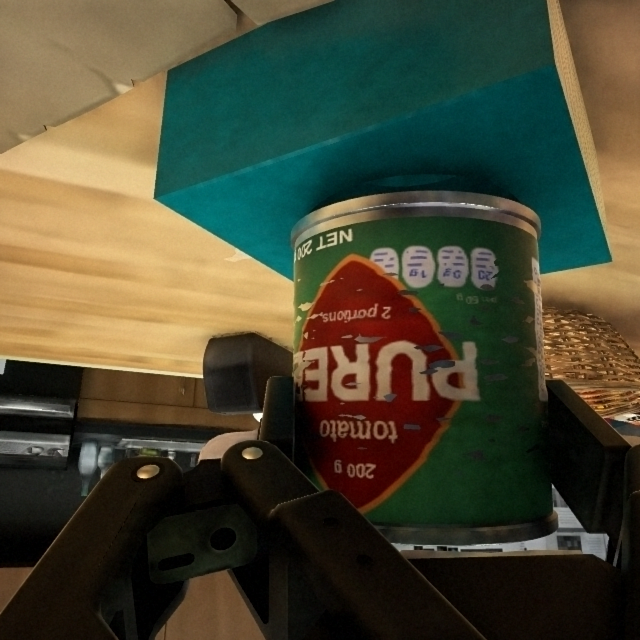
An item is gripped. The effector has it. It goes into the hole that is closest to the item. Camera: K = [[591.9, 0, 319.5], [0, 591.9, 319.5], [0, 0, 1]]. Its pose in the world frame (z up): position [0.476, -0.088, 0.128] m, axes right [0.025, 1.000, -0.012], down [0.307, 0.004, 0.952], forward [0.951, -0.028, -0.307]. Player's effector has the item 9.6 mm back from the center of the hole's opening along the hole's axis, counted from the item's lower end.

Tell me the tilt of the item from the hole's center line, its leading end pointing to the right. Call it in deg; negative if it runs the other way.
1

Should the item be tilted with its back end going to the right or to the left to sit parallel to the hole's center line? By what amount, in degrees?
Right, 1 deg

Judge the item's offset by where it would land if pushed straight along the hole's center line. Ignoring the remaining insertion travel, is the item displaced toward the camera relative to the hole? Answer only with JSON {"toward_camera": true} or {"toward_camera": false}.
{"toward_camera": true}

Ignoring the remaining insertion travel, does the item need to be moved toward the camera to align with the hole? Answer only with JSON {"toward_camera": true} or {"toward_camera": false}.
{"toward_camera": false}

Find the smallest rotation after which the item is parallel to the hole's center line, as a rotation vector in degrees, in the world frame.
[0, -9, 0]

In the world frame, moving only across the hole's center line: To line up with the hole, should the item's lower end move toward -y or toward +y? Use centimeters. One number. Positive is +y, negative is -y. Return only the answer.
0.2

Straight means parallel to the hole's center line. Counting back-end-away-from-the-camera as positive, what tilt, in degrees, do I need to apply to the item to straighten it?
-9 degrees

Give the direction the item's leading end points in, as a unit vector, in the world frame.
[-0.15, 0.00, -0.99]

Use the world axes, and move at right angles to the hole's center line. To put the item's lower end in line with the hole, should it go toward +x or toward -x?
+x
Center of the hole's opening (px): (411, 233)
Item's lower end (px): (411, 235)
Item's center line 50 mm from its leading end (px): (415, 417)
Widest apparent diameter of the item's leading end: 249 px
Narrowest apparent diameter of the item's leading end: 75 px
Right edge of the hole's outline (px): (525, 226)
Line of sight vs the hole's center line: 64 deg
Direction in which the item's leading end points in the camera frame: [0.01, -0.99, 0.16]
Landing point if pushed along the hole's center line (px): (410, 204)
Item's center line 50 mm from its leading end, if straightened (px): (418, 414)
